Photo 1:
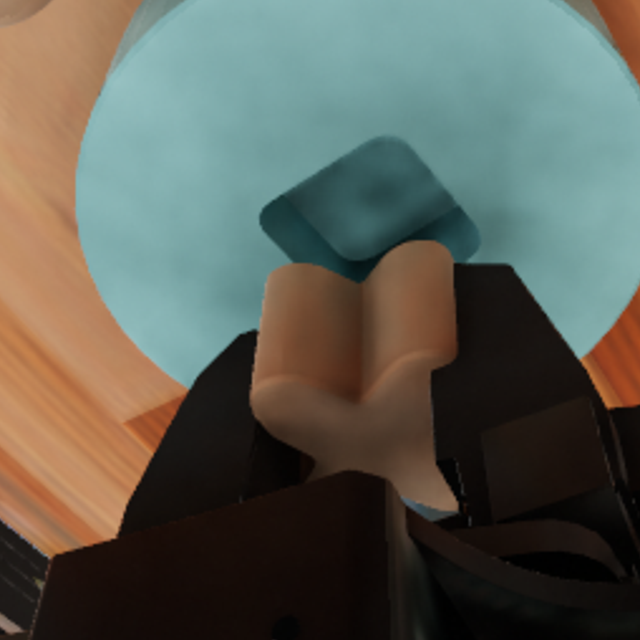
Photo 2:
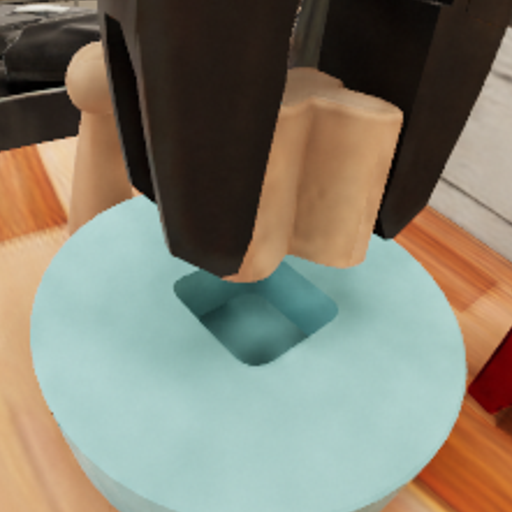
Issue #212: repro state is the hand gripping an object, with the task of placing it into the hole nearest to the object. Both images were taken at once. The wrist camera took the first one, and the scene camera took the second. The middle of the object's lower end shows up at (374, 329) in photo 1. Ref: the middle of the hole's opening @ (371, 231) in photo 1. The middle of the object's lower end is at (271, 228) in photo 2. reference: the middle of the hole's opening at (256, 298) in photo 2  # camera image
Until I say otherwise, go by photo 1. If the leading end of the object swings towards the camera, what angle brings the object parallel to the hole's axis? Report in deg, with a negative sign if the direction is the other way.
5

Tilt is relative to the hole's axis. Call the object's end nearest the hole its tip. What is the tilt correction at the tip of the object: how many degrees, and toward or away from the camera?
5° toward the camera

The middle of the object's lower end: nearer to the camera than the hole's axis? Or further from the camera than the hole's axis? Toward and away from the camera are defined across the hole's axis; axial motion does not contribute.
Further

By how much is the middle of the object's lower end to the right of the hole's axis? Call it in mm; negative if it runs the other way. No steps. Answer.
0

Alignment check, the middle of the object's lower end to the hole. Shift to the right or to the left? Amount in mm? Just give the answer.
0 mm

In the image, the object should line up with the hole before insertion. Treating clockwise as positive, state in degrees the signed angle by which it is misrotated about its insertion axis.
+23°

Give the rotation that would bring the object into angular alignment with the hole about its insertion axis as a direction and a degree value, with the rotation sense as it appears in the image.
anticlockwise 23 deg

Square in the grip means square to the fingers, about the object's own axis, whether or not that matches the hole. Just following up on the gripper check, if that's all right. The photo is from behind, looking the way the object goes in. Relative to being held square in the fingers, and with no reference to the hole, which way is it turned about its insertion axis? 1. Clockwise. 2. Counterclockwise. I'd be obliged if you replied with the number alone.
1

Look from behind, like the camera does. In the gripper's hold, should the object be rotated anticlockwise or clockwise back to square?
It should be rotated anticlockwise by 10 degrees.

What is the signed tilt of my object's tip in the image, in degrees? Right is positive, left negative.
2°

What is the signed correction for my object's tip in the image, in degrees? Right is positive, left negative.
-2°

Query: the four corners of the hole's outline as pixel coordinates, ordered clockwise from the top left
(248, 215), (391, 123), (492, 245), (355, 325)

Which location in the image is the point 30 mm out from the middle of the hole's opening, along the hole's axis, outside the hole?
(380, 364)

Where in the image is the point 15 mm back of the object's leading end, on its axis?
(375, 398)

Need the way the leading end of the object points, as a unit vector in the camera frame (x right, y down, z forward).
[-0.07, -0.43, 0.90]

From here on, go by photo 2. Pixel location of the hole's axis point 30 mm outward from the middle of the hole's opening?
(281, 168)

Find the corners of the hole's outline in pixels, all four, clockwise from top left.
(165, 284), (260, 242), (346, 310), (253, 375)

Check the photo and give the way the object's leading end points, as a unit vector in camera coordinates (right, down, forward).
[-0.21, 0.85, 0.49]

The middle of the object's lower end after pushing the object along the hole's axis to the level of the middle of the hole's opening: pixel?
(256, 308)

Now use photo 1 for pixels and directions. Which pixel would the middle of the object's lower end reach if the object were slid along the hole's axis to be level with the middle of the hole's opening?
(369, 246)
